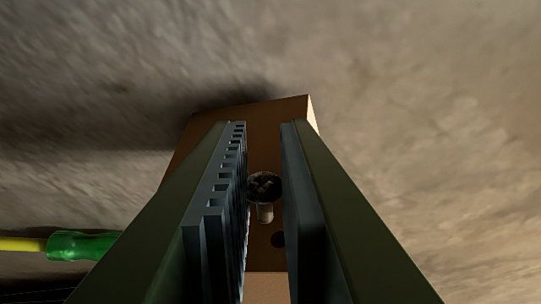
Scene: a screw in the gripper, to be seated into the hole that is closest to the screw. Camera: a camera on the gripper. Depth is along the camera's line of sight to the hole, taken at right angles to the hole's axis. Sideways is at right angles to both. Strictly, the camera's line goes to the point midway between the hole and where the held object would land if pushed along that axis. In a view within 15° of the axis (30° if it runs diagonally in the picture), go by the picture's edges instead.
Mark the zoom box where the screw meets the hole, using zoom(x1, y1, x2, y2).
zoom(160, 150, 310, 300)
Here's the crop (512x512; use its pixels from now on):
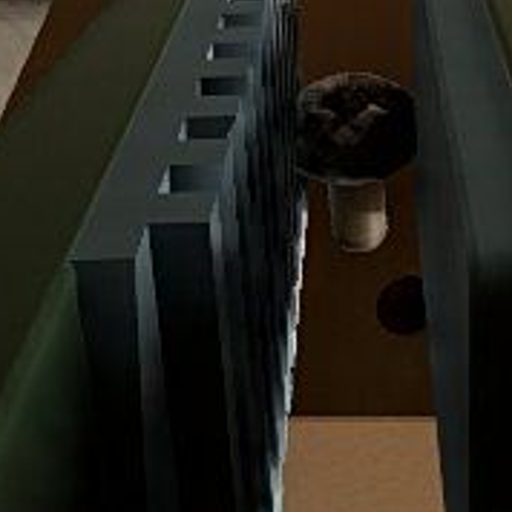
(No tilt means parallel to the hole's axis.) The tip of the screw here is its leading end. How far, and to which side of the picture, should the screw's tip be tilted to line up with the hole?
16° to the right
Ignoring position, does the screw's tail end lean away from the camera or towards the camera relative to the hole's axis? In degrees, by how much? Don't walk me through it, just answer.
2 degrees away
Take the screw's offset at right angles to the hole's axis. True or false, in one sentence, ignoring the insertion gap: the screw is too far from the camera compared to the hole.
False, it is not too far from the camera.
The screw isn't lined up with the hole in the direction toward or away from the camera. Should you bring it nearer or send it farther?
Farther
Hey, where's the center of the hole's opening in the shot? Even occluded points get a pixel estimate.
[406, 304]
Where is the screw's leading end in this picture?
[359, 233]
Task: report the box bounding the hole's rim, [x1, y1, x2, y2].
[376, 275, 437, 334]
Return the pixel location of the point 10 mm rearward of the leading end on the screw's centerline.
[352, 138]
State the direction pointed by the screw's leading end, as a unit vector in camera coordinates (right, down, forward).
[0.05, 0.80, 0.60]
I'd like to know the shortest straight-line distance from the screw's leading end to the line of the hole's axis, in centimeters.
0.24
